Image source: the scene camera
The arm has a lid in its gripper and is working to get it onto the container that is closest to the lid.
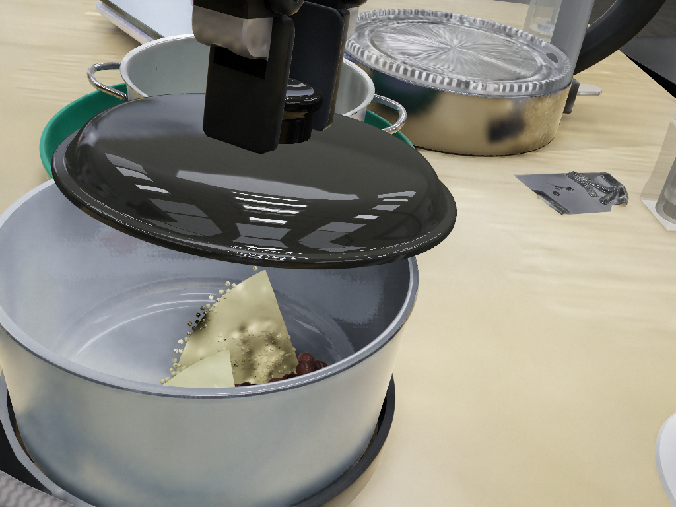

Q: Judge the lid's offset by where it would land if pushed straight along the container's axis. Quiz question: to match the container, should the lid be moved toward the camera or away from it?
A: Toward it
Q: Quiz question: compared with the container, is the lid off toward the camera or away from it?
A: Away from it
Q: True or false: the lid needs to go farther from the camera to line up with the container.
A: False
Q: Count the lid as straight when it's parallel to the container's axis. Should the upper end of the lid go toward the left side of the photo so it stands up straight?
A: Yes
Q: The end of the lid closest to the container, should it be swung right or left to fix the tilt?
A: It should be swung right.
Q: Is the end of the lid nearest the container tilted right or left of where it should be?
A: left
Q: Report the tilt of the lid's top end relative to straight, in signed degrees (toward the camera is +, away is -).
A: -7°
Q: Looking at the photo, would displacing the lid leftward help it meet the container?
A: Yes
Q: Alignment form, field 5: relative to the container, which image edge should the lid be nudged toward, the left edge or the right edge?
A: Left edge
